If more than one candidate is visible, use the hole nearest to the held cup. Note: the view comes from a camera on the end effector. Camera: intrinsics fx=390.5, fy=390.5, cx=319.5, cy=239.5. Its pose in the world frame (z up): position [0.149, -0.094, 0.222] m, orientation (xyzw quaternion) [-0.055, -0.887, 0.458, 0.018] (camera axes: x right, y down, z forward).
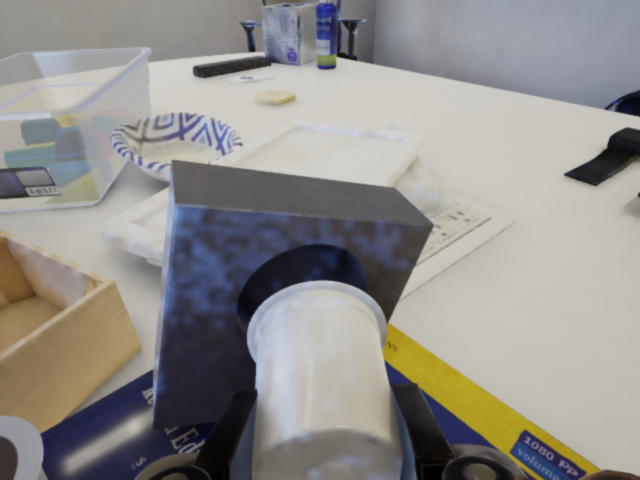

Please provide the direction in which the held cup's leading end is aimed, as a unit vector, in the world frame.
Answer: [-0.05, -1.00, -0.09]
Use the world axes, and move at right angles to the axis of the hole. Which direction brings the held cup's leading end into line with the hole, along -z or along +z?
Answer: +z
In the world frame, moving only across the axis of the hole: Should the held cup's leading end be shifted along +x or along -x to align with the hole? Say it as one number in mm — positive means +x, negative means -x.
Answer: 0
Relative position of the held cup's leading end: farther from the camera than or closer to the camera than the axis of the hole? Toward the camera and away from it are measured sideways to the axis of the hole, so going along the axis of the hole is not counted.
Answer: Farther
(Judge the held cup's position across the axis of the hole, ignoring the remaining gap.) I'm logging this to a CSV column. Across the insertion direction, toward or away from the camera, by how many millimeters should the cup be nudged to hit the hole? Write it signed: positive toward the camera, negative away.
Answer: 4
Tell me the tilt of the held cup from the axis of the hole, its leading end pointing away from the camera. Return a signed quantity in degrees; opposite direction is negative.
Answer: 9
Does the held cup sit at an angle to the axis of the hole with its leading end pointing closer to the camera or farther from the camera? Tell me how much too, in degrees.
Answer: 9 deg farther
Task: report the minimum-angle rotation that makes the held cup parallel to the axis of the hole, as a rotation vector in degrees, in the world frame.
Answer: [-5, -1, 15]
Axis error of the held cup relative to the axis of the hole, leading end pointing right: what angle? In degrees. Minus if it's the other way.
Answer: 13
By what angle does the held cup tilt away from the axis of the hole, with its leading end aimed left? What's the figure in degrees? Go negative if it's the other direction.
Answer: -13
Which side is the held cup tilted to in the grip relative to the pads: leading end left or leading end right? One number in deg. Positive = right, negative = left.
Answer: -3
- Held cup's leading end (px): (317, 337)
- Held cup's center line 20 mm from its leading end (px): (321, 386)
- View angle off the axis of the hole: 46 deg
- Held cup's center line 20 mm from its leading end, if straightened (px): (338, 386)
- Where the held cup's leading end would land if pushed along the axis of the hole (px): (305, 308)
